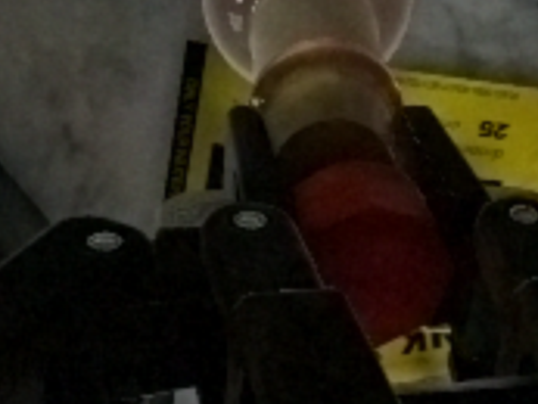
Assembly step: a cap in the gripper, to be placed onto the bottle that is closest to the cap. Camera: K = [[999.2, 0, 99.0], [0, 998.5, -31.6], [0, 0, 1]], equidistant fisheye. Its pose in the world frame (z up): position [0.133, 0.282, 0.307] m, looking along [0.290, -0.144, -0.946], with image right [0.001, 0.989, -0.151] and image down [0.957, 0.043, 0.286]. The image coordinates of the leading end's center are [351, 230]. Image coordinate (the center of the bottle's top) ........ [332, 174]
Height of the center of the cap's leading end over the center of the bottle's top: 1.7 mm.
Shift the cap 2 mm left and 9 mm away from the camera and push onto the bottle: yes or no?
No. That move goes the wrong way. Tilt the cap's rear end 7 degrees left, pivoting on its leading end. Move the cap 2 mm left and 9 mm toward the camera. Then slide it straight on.

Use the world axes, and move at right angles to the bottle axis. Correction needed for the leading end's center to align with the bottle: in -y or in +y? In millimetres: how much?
-y, 4 mm

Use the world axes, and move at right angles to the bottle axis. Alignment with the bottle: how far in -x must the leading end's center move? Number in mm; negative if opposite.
8

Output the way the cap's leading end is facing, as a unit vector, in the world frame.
[0.03, -0.12, -0.99]

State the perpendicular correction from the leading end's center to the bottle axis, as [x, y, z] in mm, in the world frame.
[-8.5, -3.6, 0.0]

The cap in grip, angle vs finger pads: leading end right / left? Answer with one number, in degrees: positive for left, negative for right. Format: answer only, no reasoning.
0

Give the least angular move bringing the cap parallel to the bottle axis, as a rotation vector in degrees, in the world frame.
[7, 2, 0]

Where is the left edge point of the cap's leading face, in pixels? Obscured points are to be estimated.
[274, 246]

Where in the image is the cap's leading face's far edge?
[359, 293]

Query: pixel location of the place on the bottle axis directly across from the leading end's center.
[333, 180]

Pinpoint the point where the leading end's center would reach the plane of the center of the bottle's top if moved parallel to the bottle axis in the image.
[351, 224]
